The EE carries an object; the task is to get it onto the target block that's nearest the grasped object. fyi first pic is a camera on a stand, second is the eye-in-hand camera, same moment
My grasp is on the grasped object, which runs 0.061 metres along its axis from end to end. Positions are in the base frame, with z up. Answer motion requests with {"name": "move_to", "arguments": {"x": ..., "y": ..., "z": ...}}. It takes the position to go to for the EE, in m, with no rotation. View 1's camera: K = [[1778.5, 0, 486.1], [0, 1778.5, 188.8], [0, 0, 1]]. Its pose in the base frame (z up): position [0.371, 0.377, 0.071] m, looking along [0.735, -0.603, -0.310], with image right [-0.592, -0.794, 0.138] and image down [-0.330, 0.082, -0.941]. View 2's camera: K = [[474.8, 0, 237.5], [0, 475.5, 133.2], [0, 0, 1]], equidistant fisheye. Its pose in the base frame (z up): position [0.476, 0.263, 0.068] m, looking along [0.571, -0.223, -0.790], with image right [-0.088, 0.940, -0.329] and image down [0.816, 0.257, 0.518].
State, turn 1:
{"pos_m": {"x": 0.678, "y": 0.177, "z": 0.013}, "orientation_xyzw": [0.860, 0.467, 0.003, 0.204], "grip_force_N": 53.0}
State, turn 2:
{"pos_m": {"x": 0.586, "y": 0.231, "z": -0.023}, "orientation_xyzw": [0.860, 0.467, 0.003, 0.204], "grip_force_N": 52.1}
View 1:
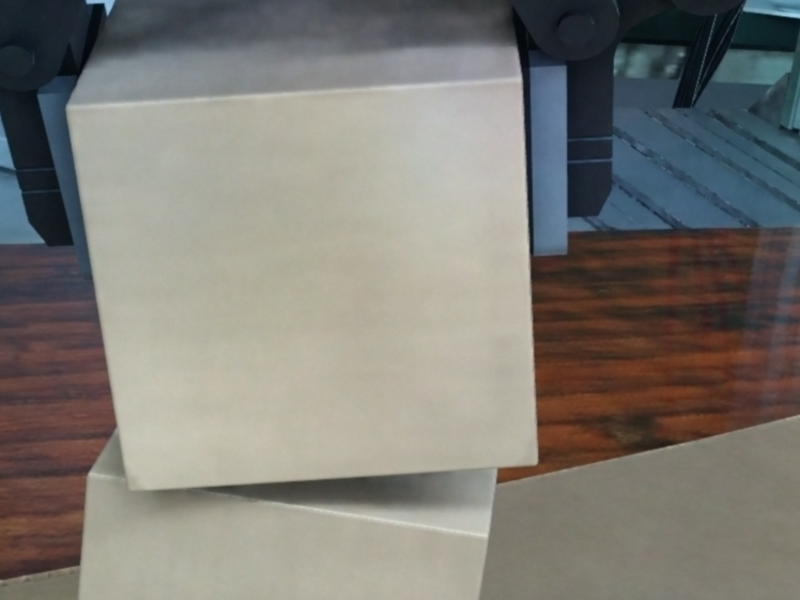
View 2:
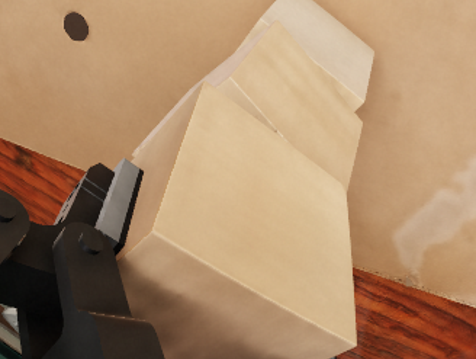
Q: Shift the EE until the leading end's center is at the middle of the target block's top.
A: {"name": "move_to", "arguments": {"x": 0.592, "y": 0.230, "z": -0.034}}

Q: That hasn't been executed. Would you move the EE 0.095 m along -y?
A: {"name": "move_to", "arguments": {"x": 0.586, "y": 0.136, "z": -0.023}}
